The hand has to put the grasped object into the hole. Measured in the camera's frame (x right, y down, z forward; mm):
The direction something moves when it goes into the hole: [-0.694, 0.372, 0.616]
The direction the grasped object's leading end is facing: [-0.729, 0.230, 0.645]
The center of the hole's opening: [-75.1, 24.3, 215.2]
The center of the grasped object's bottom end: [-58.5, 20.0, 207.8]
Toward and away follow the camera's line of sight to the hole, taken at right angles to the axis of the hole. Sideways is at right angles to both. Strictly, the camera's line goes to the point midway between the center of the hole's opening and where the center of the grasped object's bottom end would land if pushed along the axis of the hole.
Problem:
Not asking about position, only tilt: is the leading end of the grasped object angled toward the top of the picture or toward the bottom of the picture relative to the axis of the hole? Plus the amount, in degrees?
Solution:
up, 8°
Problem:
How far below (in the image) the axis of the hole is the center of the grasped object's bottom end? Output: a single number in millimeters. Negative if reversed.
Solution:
4.5
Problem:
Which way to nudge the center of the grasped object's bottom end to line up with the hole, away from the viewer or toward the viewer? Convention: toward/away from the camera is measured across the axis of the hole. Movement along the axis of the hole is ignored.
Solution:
toward
